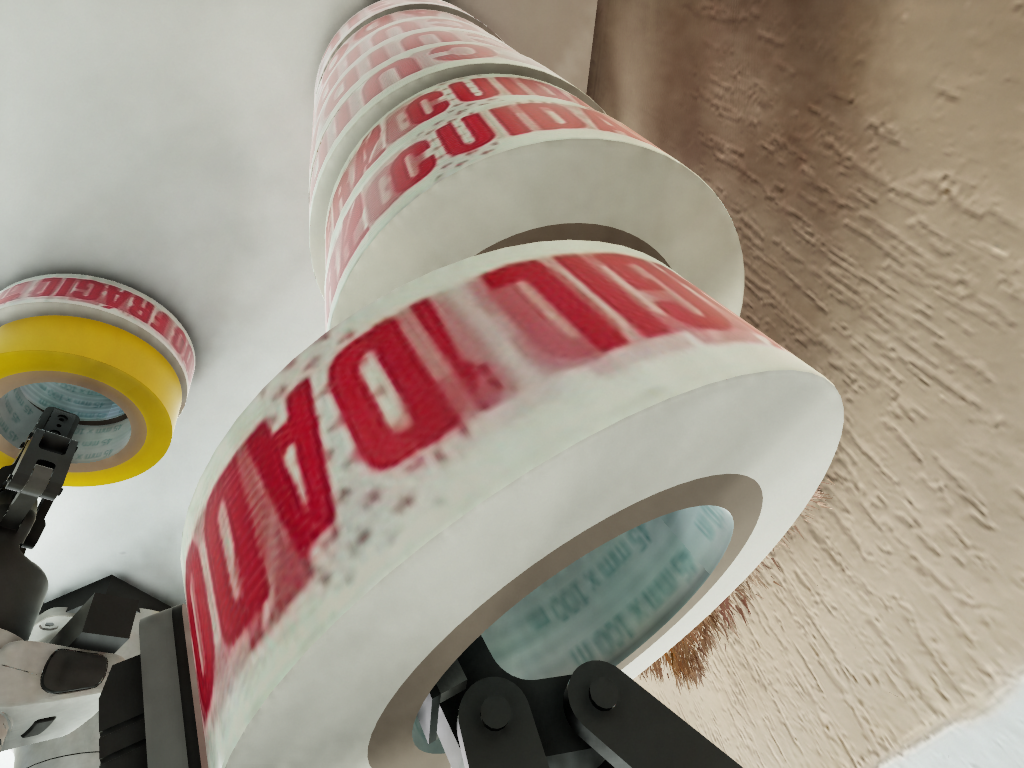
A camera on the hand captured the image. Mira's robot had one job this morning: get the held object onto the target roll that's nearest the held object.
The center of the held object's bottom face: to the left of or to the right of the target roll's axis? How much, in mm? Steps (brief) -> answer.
Leading end at (493,488), target roll at (549,362)
Gap along the axis ≈ 44.1 mm
Pushed straight on, it lands at (460,382)
Its miss has a component of 90.6 px to the left
Scale that way ≈ 3.08 px/mm
Offset = 90.6 / 3.08 = 29.4 mm
Final answer: 29.4 mm left
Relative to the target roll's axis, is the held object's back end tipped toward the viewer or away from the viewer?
Away
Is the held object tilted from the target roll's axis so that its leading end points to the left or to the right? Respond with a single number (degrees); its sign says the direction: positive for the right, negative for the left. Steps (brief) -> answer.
Leading end at (493,488)
30 mm back along its center line: (555,584)
If it were straight, that would be at (525,593)
The difference has a component of 29.4 px to the right
At about 4.46 px/mm, that's 29.4 / 4.46 = 6.6 mm
Its back end leans asin(6.6 / 30) = 13° that way, so its leading end points to the left
Final answer: -13
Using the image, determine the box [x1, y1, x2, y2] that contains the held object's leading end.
[180, 239, 703, 659]
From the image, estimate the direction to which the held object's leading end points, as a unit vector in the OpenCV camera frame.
[-0.49, -0.60, 0.63]
